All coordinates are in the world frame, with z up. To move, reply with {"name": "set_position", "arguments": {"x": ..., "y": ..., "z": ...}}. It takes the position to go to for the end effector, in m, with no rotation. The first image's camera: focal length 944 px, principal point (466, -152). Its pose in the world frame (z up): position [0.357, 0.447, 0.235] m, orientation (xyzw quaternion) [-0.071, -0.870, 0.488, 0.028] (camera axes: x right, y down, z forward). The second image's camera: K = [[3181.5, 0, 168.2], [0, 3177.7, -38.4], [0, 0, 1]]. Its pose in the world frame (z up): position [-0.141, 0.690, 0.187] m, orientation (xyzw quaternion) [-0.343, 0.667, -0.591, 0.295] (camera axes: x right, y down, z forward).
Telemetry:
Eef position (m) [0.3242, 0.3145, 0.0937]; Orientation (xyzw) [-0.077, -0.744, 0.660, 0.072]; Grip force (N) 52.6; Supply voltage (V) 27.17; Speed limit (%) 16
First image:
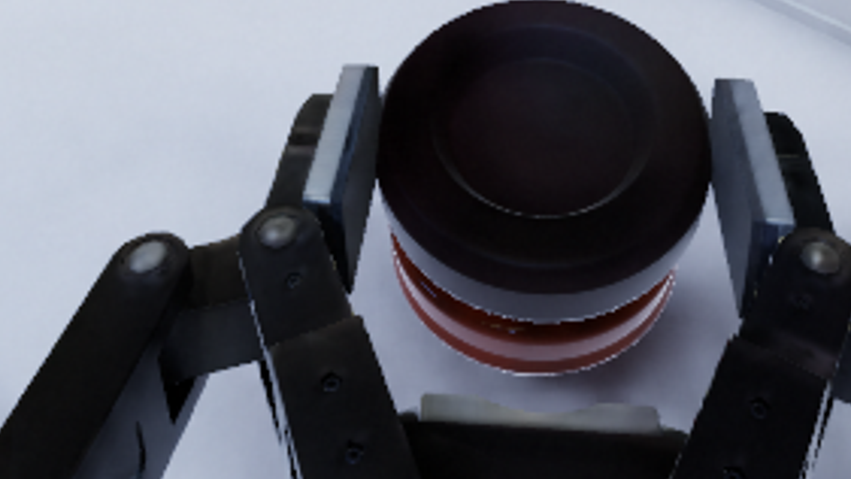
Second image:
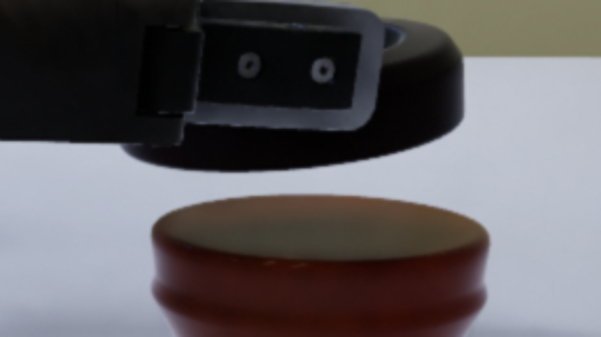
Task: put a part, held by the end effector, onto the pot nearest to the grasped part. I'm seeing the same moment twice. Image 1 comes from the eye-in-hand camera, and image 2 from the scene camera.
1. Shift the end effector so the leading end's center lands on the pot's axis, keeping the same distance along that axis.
{"name": "set_position", "arguments": {"x": 0.3236, "y": 0.3076, "z": 0.0937}}
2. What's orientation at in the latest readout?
[-0.077, -0.744, 0.660, 0.072]
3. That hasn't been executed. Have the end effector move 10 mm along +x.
{"name": "set_position", "arguments": {"x": 0.3342, "y": 0.3145, "z": 0.0937}}
